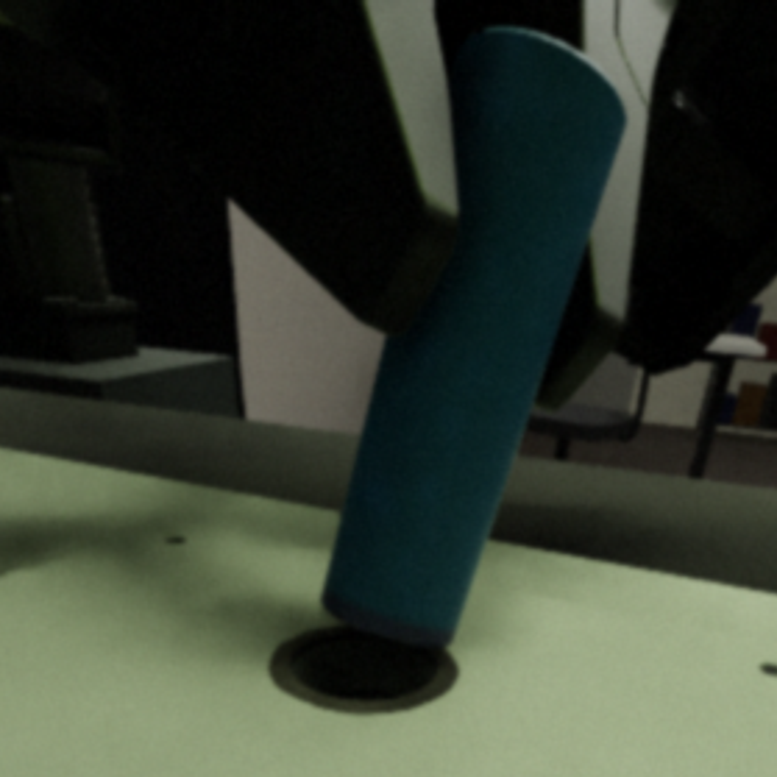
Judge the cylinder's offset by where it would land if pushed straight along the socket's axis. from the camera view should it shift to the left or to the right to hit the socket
to the left
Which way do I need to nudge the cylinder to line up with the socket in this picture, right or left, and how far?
Left, 2.5 mm
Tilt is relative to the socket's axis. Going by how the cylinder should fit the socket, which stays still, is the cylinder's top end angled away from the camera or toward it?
The top end is angled 12 degrees away from the camera.
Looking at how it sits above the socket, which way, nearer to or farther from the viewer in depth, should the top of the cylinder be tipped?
Toward the viewer
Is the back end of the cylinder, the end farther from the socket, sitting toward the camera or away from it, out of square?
Away from it
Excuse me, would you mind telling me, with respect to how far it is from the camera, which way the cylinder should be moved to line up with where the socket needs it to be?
Nearer the camera
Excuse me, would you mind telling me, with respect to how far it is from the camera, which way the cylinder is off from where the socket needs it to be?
Too far from the camera
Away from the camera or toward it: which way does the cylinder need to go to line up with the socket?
toward
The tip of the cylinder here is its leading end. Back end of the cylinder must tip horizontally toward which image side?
Left
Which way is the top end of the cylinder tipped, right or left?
It's tipped right.
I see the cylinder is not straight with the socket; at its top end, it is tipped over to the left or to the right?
It is tipped to the right.
